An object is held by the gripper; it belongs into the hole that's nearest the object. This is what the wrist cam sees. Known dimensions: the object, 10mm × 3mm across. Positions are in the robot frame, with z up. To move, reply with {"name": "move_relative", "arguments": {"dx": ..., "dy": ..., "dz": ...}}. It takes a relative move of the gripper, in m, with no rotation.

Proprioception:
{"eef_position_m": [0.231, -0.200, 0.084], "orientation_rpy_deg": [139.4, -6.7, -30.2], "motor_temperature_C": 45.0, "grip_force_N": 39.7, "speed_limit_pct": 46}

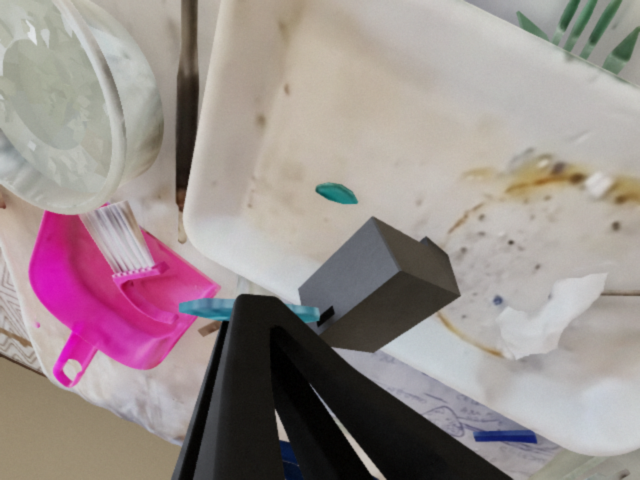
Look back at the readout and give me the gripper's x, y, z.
[0.231, -0.200, 0.084]
